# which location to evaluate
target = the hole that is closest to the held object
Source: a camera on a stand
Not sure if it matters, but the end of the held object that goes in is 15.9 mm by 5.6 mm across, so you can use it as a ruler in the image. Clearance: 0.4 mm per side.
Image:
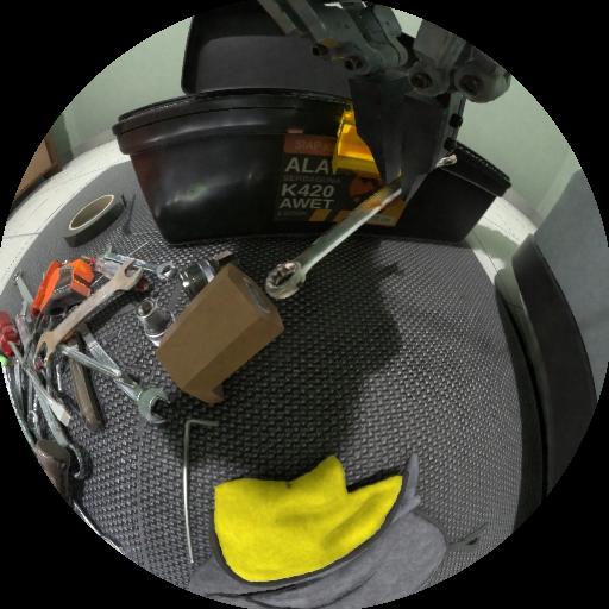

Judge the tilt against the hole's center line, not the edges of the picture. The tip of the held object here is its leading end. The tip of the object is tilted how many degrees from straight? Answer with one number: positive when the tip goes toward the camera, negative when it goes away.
+8°

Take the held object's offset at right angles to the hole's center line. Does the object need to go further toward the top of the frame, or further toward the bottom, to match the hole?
Further toward the top
